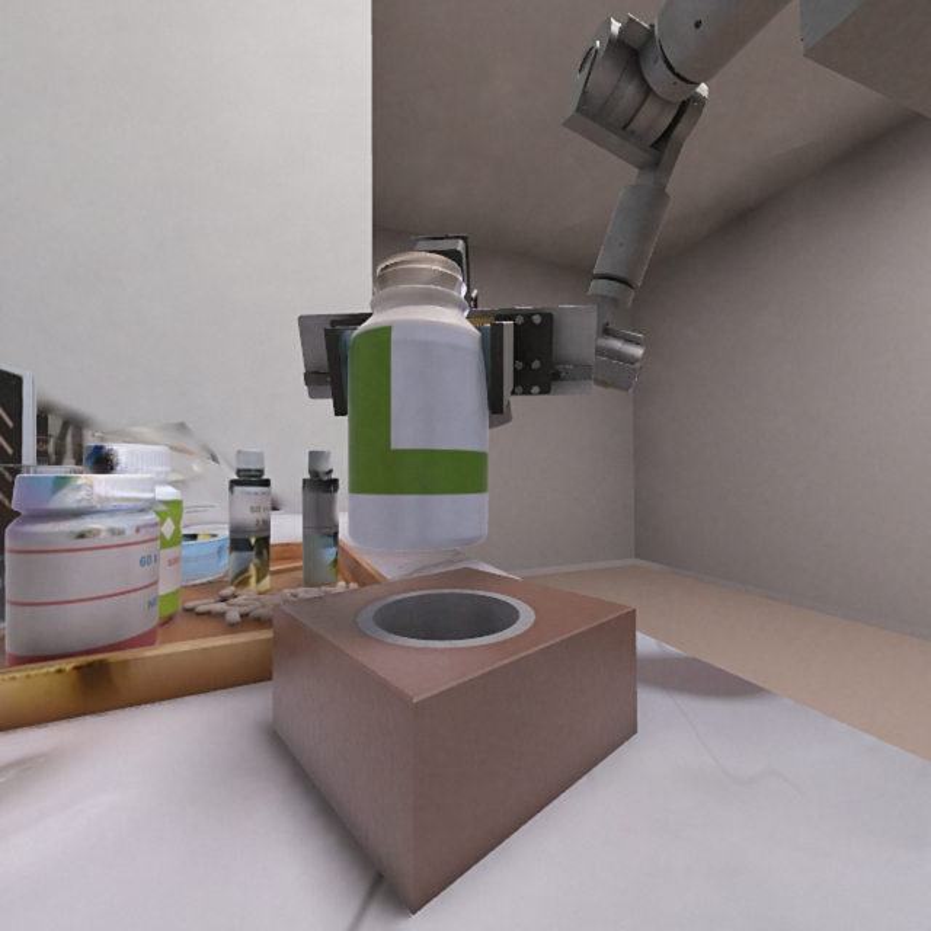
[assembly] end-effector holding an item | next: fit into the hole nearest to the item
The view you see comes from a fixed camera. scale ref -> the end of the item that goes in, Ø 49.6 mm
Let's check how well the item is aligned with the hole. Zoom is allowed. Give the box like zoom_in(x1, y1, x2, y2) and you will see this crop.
zoom_in(120, 170, 660, 710)
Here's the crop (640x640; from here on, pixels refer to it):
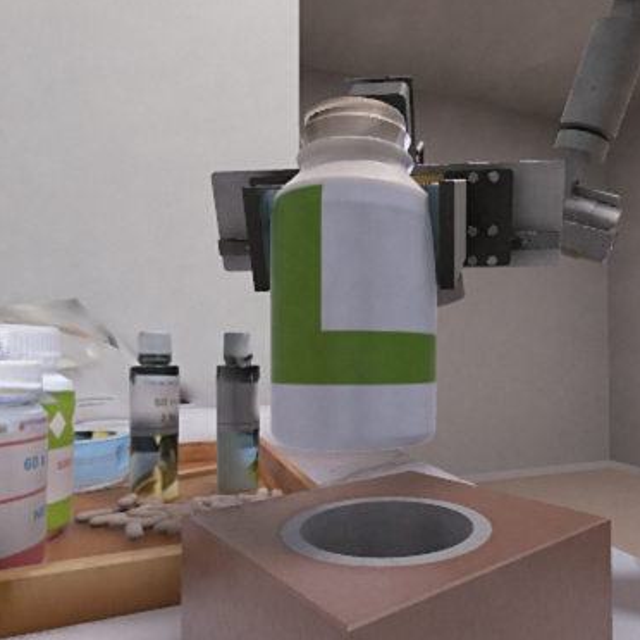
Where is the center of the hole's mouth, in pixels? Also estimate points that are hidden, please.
x=387, y=524
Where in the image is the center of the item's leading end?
x=354, y=438
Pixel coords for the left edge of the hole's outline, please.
x=300, y=527
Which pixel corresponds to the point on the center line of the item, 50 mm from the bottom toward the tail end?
x=355, y=273
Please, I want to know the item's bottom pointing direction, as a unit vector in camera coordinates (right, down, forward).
[0.00, 1.00, -0.03]
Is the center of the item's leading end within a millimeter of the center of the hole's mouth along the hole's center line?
no
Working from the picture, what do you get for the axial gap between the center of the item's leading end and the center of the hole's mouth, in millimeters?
25.5 mm
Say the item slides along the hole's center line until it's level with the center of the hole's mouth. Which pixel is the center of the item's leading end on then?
x=354, y=523
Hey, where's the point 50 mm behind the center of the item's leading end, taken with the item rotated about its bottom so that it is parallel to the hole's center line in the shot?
x=354, y=273
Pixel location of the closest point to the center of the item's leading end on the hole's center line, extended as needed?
x=386, y=439
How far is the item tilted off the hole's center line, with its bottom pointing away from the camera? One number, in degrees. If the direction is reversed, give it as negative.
0
